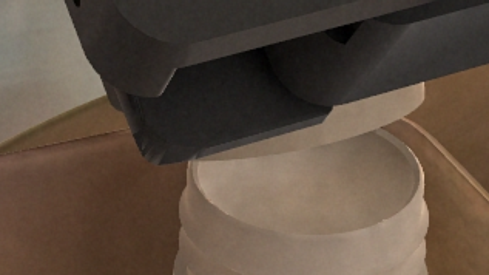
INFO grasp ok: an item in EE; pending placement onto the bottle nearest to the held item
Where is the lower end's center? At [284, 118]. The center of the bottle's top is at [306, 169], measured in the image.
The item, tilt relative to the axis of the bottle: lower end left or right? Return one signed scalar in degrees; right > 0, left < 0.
13
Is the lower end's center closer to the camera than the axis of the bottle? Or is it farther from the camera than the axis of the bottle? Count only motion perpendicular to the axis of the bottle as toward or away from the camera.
closer
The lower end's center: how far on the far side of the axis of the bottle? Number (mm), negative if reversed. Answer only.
-0.8
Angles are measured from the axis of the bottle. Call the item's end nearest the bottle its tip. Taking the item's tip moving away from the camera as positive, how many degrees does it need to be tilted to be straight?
18°
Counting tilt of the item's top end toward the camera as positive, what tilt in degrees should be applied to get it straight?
18°
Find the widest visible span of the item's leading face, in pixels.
287 px
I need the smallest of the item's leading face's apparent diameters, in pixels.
64 px
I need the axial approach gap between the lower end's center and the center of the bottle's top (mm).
9.0 mm
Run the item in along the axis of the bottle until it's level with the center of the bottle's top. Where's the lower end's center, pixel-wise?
[281, 171]
